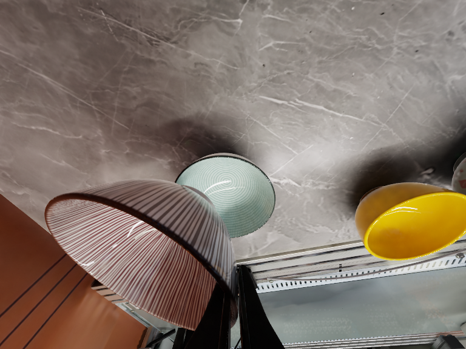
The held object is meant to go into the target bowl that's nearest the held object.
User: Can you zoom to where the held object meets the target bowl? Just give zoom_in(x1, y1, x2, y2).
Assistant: zoom_in(70, 70, 320, 320)
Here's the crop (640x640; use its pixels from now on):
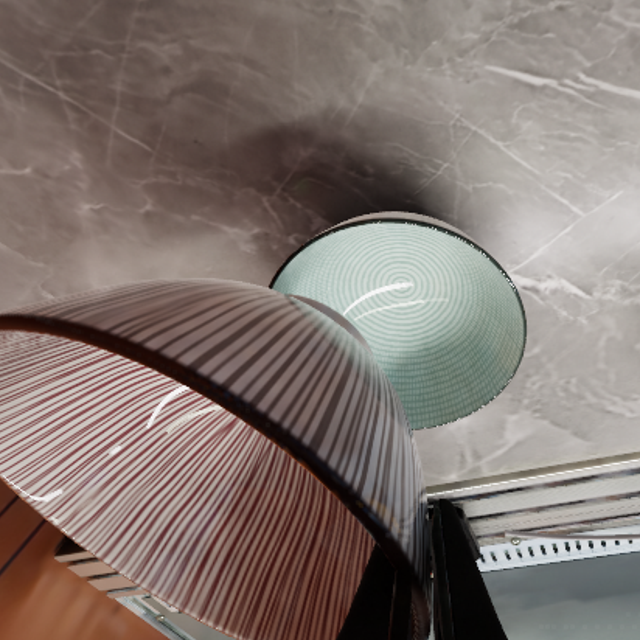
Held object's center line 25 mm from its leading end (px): [266, 410]
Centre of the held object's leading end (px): [310, 353]
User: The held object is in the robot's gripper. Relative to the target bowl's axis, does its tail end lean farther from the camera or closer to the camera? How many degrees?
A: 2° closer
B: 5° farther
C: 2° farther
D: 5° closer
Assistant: B
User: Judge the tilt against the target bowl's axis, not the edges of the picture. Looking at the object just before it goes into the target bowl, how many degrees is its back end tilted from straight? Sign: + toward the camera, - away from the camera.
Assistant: -5°
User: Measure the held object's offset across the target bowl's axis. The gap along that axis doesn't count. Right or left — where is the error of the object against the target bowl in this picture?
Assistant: Left
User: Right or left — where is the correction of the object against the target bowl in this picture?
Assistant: Right
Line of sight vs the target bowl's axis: 39°
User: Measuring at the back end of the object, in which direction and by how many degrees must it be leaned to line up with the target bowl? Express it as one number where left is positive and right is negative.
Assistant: -14°
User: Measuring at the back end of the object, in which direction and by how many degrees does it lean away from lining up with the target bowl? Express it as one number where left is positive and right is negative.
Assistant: +14°
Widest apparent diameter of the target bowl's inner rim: 255 px
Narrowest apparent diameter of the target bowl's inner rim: 202 px
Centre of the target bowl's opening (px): [394, 341]
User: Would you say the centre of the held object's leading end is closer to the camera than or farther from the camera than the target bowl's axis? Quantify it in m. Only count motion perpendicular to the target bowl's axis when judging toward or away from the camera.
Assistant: 0.0116 m closer
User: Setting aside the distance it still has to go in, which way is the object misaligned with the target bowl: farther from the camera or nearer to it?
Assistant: Nearer
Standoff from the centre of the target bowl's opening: 0.0305 m
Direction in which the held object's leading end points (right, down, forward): [0.28, -0.48, 0.83]
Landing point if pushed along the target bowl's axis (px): [330, 303]
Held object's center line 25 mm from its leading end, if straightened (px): [287, 411]
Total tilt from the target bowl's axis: 15°
